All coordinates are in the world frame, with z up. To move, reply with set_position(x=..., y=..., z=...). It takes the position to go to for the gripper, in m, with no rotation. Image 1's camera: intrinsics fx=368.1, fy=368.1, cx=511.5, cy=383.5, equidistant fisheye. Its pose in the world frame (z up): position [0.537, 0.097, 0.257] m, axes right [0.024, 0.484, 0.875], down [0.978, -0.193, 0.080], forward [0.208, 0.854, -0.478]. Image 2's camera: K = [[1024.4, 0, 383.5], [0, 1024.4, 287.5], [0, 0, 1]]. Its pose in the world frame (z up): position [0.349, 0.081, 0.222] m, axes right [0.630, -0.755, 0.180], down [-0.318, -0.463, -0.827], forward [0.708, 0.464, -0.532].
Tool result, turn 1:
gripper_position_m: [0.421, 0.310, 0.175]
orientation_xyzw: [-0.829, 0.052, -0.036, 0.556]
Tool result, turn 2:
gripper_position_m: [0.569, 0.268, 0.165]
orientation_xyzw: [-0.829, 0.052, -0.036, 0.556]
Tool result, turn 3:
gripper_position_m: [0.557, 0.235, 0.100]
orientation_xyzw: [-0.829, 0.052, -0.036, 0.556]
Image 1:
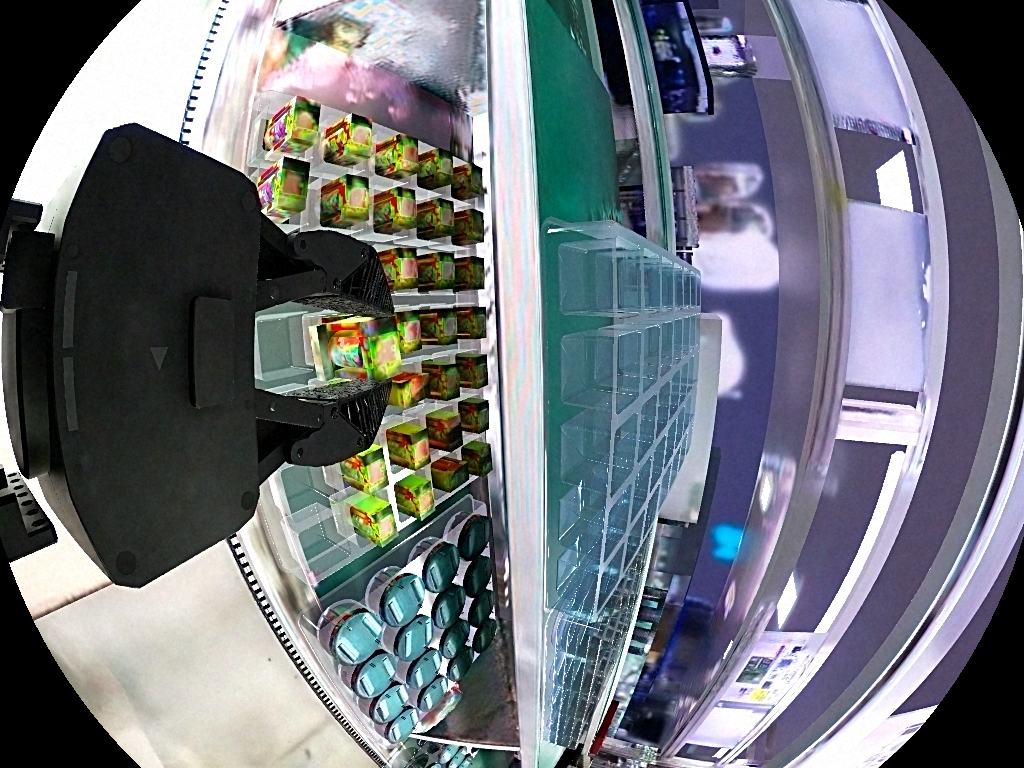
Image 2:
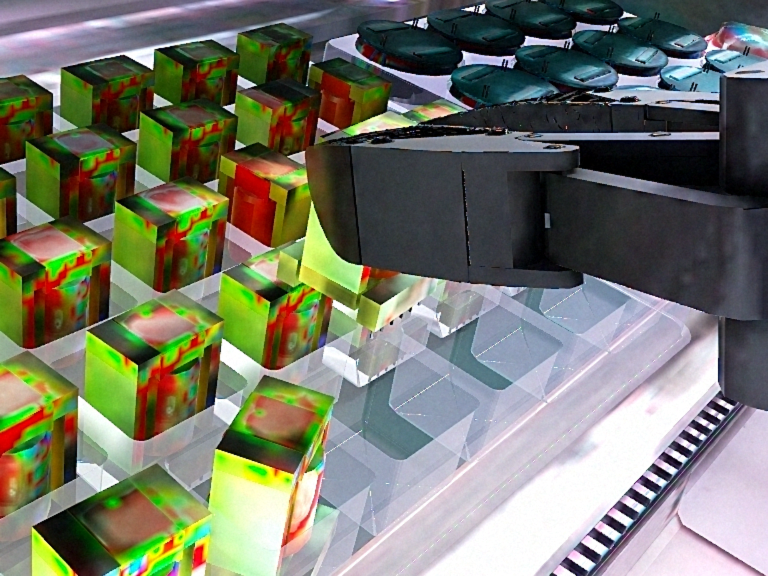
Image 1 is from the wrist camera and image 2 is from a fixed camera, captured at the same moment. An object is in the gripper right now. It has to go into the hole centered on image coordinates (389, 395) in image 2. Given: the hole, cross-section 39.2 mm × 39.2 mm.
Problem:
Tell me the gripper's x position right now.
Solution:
0.557 m
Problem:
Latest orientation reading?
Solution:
[-0.829, 0.052, -0.036, 0.556]
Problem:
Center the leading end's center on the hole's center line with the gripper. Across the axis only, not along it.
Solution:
set_position(x=0.553, y=0.213, z=0.100)
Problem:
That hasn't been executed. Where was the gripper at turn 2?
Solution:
[0.569, 0.268, 0.165]
